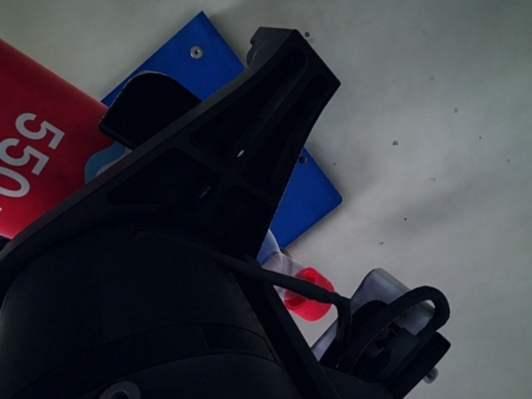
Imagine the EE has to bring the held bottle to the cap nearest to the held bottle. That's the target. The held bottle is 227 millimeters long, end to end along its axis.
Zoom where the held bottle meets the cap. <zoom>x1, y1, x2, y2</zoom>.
<zoom>250, 260, 350, 360</zoom>
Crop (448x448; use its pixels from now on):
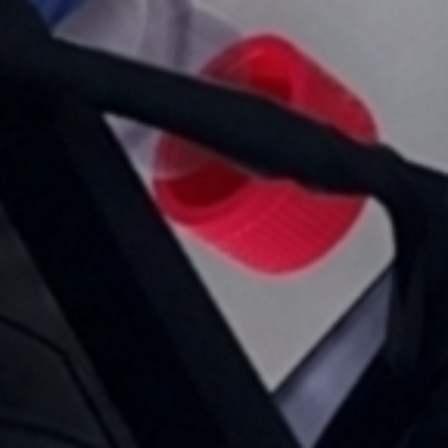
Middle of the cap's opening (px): (226, 126)
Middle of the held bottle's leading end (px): (181, 92)
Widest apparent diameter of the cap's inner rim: 177 px
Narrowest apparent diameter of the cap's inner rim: 99 px
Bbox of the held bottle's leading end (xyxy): [117, 9, 250, 178]
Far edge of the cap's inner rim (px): (188, 99)
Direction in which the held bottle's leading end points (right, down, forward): [0.69, 0.46, 0.56]
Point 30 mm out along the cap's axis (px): (79, 21)
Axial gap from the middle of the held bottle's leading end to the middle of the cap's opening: 10.7 mm
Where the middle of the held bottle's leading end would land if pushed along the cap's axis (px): (233, 128)
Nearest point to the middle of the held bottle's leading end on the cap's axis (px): (175, 90)

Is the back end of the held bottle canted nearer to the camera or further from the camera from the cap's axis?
Nearer

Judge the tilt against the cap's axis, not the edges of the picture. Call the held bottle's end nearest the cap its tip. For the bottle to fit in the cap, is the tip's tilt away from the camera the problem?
Yes

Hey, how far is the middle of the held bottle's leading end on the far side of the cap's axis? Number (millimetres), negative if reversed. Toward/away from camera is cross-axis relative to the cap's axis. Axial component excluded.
-1.7

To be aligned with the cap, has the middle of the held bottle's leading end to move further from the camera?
Yes
